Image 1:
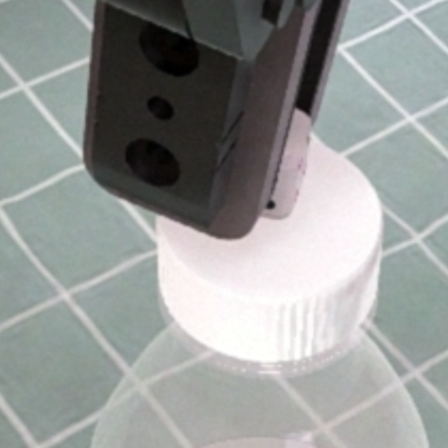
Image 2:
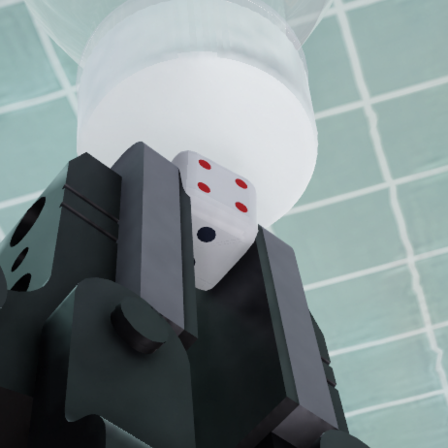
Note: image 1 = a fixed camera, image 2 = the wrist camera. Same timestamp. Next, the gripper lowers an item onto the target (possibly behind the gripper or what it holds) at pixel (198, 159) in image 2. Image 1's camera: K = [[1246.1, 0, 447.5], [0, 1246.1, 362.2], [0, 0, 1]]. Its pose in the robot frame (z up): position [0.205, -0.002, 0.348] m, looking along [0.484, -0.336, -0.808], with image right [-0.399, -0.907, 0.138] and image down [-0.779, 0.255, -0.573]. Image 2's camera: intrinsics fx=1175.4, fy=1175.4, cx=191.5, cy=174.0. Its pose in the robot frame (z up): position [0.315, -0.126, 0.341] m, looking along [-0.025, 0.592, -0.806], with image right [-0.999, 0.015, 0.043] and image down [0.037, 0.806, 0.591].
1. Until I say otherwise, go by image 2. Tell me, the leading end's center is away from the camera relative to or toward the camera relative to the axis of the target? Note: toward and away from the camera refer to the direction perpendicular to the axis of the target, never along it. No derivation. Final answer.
Away
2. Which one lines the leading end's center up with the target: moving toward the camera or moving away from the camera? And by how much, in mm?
Toward, 2 mm
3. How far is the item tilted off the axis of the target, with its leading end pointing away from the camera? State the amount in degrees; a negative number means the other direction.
5
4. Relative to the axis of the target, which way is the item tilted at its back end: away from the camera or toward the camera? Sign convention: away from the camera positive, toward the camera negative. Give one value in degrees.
-5
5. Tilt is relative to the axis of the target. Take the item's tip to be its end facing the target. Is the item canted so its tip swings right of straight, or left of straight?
Right
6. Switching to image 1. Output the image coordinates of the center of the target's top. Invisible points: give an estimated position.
(271, 209)
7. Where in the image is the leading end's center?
(255, 191)
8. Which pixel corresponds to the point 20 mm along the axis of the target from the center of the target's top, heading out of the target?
(275, 96)
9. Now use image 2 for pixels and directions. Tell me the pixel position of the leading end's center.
(198, 193)
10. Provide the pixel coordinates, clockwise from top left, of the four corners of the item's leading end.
(182, 139), (262, 181), (214, 245), (136, 206)
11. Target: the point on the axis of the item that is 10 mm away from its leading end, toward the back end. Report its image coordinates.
(196, 241)
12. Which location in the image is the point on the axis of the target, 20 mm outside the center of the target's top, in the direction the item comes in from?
(206, 265)
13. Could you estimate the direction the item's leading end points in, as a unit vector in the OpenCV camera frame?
[0.03, -0.53, 0.85]
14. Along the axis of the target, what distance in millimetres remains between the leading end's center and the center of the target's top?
4 mm
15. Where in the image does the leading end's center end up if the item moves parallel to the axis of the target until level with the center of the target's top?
(197, 174)
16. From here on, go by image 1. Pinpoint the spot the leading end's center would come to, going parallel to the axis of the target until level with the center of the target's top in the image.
(254, 211)
